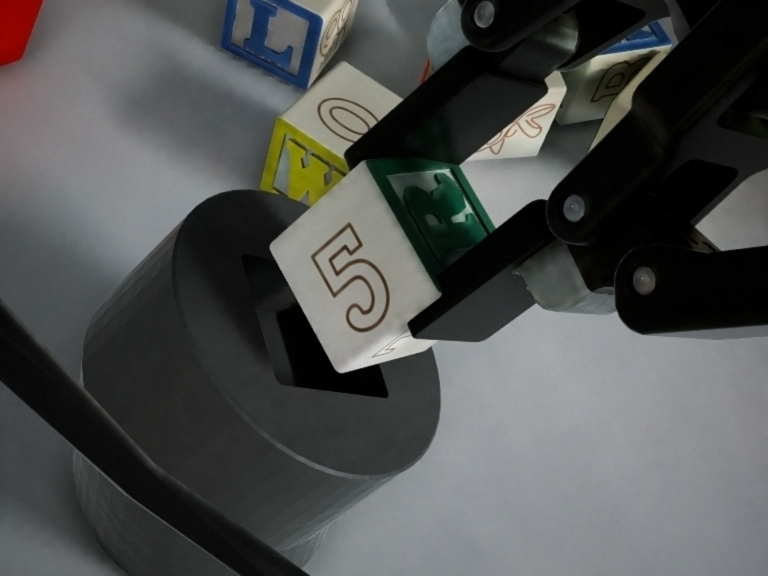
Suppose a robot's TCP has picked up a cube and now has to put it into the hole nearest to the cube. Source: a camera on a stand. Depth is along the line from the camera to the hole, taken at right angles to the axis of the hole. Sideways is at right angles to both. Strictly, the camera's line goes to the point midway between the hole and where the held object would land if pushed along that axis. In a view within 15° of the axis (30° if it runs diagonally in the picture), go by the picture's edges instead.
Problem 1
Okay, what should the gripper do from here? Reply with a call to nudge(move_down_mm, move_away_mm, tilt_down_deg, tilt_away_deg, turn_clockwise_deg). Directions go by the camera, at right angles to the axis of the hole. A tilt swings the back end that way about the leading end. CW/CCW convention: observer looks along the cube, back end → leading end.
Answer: nudge(0.0, 3.4, -1, 1, 18)
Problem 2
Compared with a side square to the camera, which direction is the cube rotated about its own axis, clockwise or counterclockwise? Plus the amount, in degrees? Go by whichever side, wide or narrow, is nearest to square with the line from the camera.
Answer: 16° clockwise
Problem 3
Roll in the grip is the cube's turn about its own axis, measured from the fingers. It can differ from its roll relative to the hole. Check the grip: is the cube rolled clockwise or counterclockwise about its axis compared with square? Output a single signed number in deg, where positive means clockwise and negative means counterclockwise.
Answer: -13
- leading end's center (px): [347, 300]
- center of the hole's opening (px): [315, 326]
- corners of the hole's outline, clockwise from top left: [239, 253], [350, 274], [390, 398], [277, 385]
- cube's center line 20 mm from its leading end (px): [411, 249]
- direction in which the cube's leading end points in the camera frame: [-0.64, 0.51, 0.57]
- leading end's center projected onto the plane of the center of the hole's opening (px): [308, 333]
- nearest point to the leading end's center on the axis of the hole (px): [354, 293]
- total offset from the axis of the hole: 3.4 mm
